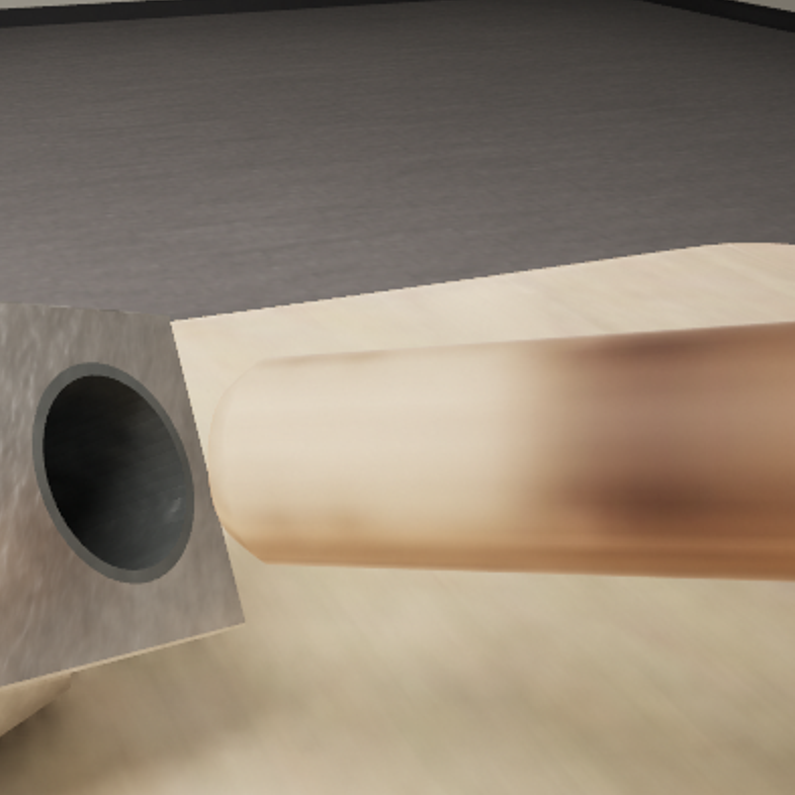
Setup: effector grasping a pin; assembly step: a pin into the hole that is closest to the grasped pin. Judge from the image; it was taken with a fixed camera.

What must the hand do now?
Swing the pin's tail end 16° up in the image and 6° toward the camera, pivoting on its leading end. Shift the pin 4.8 mm up in the image and 1.5 mm toward the camera. Then guide it straight in.
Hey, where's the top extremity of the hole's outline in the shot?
[84, 376]
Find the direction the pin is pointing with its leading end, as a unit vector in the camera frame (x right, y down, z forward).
[-0.86, 0.02, 0.51]
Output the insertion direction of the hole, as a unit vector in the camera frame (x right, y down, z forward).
[-0.74, 0.28, 0.61]
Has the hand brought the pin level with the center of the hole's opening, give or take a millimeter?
No
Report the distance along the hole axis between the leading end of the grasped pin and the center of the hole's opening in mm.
20.6 mm
